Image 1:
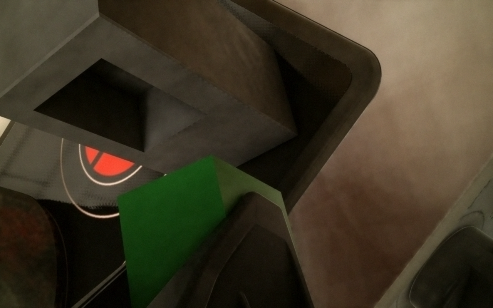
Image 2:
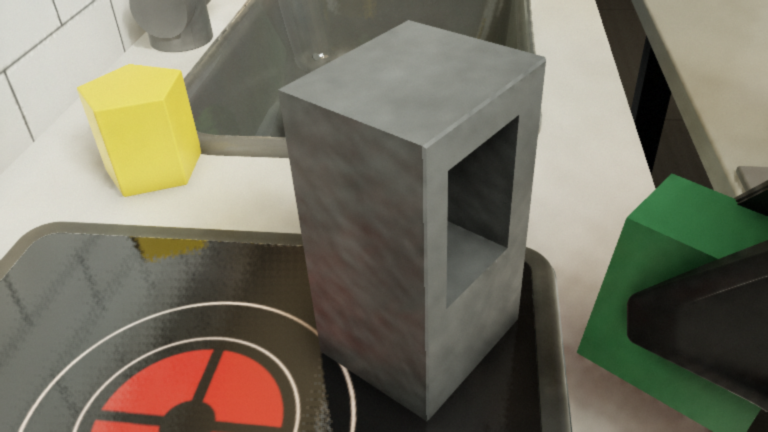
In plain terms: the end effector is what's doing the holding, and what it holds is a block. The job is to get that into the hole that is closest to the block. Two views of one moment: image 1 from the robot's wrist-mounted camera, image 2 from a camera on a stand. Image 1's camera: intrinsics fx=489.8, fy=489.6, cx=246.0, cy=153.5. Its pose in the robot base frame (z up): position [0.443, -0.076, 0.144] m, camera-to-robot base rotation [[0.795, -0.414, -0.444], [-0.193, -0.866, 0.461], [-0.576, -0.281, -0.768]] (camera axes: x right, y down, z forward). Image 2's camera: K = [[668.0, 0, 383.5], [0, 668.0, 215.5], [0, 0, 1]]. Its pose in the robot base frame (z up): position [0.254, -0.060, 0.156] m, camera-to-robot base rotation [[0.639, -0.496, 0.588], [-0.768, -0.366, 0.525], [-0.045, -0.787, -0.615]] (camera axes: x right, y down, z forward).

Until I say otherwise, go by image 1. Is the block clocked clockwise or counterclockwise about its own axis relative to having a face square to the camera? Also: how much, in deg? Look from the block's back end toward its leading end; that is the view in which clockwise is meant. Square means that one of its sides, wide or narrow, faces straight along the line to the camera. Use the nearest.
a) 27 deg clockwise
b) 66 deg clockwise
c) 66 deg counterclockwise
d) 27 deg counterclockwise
d
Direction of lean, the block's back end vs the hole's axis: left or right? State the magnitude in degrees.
2 deg right
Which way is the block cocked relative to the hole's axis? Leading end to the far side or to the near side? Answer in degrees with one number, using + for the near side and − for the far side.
3
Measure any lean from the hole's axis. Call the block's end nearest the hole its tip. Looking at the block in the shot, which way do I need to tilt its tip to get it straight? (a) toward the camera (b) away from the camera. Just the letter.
b
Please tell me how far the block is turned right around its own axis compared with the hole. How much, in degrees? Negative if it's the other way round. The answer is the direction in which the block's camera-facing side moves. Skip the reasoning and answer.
8
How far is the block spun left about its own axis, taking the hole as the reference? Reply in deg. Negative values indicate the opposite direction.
-8
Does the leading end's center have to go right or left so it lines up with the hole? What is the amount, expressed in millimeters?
18.4 mm left
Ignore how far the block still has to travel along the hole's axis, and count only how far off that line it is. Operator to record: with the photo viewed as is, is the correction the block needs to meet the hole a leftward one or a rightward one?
Leftward
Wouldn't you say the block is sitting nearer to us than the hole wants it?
Yes
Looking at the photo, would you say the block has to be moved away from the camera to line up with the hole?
Yes
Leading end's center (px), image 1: (206, 194)
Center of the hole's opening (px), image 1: (126, 112)
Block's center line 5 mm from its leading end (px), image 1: (210, 212)
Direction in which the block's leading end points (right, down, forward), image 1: [-0.23, -0.89, 0.40]
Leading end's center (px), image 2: (623, 264)
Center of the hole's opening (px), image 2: (481, 214)
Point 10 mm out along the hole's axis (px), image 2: (519, 230)
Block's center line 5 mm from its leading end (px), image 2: (644, 274)
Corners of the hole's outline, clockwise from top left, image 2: (448, 170), (519, 114), (507, 248), (446, 309)
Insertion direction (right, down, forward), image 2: [-0.77, -0.37, 0.53]
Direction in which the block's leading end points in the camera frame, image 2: [-0.77, -0.42, 0.48]
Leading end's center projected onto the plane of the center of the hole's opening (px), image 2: (513, 217)
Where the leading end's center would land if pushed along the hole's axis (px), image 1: (190, 101)
